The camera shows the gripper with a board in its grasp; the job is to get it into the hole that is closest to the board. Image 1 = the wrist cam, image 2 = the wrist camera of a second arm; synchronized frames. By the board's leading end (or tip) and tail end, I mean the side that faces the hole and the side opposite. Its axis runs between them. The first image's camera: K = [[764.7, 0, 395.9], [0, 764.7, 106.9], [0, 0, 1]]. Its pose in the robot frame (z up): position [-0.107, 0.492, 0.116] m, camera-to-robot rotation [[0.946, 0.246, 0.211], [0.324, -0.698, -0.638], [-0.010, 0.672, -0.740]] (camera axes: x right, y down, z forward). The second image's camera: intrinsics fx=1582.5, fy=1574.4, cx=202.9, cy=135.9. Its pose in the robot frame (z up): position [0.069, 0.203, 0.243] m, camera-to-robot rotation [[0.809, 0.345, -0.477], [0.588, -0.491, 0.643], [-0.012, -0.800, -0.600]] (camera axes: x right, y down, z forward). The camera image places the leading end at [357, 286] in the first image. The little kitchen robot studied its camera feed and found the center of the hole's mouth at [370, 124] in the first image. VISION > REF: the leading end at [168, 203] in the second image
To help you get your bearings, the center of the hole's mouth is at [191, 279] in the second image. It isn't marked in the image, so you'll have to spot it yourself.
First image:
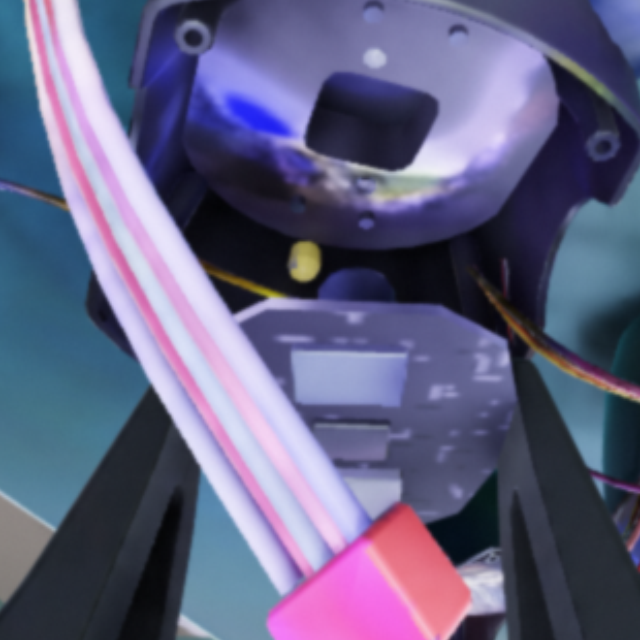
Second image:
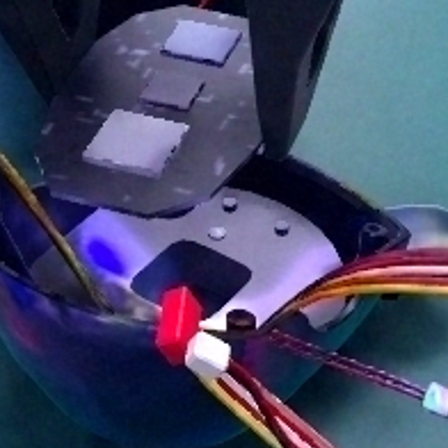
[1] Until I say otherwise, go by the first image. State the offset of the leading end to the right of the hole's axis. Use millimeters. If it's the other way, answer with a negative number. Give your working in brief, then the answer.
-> Leading end at [357, 286], hole at [370, 124]
Gap along the axis ≈ 27.7 mm
Pushed straight in, it lands at [364, 159]
Its miss has a component of 4.1 px to the left
Scale that way ≈ 5.54 px/mm
Offset = 4.1 / 5.54 = 0.7 mm
Final answer: -0.7

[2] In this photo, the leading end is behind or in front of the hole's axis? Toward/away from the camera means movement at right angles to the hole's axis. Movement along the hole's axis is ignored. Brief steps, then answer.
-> The first image: leading end at [357, 286], hole at [370, 124]
The second image: leading end at [168, 203], hole at [191, 279]
Let g be the gap along the axis, d the offset away from the first image's camera, and s the offset to the right in the first image
s ≈ -0.7 mm
In the first image it looks 25.6 mm out along the axis: 0.69 g + 0.72 d = 25.6
In the second image it looks 15.1 mm out along the axis: 0.74 g - 0.62 d - 0.25 s = 15.1
Solving: g = 27.7 mm, d = 9.0 mm
Final answer: behind
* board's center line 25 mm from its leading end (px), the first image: [350, 445]
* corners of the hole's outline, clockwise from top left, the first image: [328, 65], [447, 97], [406, 176], [297, 150]
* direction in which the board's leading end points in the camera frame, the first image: [0.00, -0.68, 0.74]
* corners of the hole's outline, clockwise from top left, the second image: [121, 287], [181, 234], [260, 271], [202, 327]
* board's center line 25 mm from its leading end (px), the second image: [166, 101]
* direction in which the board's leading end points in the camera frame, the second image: [0.00, 0.79, 0.61]
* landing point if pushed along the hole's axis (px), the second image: [172, 306]
